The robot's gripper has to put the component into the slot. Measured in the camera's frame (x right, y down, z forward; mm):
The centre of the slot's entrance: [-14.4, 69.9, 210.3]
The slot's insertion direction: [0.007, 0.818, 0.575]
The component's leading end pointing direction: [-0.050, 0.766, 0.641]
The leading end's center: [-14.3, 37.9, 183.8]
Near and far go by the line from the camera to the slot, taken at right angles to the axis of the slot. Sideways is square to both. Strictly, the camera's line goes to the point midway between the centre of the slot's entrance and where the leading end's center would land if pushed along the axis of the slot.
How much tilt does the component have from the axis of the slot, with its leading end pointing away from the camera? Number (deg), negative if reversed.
5
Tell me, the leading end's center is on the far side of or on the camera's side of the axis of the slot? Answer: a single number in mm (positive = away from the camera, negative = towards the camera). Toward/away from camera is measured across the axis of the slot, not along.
-3.3
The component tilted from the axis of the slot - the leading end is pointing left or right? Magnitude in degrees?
left, 3°
